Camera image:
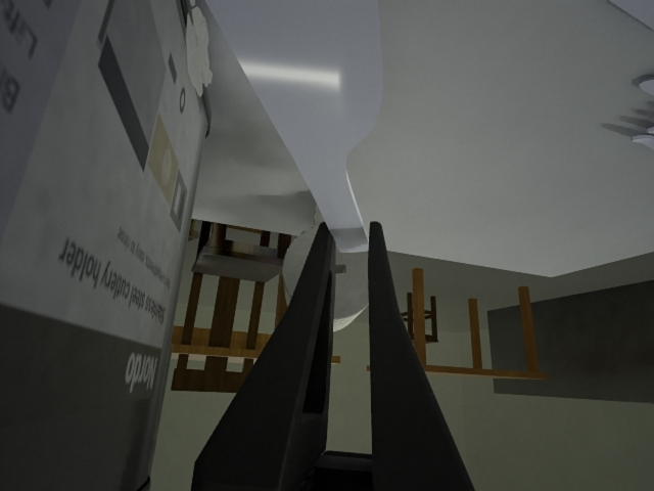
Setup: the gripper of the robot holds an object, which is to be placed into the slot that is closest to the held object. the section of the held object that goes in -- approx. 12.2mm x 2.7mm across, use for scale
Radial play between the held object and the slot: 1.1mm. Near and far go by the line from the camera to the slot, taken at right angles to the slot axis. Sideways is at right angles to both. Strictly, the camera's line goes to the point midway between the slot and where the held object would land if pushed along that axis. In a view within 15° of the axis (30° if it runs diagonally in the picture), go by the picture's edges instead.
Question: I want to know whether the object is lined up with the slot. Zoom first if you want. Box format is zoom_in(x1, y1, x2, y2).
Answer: zoom_in(280, 190, 400, 310)
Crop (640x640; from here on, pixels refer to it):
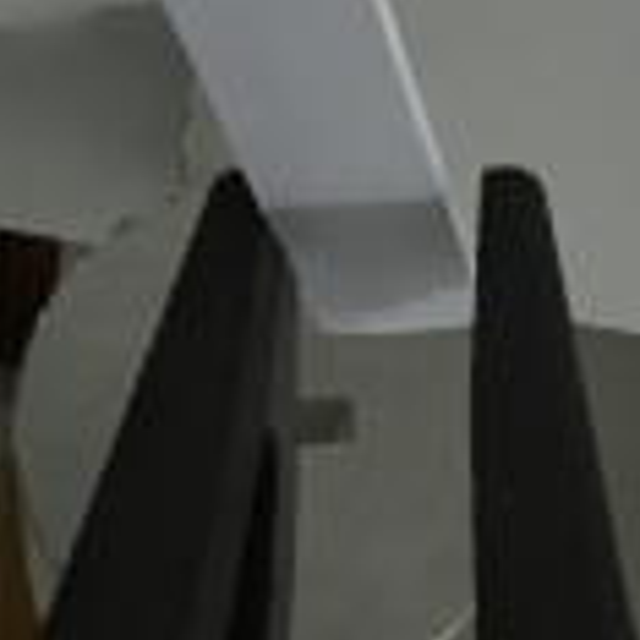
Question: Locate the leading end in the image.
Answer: (403, 320)
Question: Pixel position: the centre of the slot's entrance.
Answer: (280, 423)
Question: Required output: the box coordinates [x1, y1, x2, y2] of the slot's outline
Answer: [203, 395, 355, 449]
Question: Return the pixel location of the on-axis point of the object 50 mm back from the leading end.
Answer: (344, 108)
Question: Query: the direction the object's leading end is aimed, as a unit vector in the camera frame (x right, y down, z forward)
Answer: [0.13, 0.23, 0.96]
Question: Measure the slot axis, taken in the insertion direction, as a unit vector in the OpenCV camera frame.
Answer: [-0.08, 0.32, 0.94]
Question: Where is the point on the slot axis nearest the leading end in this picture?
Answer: (328, 279)
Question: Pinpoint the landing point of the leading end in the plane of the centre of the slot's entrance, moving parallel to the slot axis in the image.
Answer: (339, 457)
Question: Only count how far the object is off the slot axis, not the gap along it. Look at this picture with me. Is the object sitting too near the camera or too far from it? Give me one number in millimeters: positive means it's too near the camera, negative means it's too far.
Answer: +0.9 mm
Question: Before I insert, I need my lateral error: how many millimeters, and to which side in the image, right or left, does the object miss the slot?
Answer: 6.4 mm, right
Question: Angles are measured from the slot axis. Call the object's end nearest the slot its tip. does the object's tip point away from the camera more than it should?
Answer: yes
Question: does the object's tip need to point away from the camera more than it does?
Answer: no
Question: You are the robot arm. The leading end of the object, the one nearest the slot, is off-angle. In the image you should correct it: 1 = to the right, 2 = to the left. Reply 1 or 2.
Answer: 2
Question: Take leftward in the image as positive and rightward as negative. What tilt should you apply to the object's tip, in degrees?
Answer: 9°
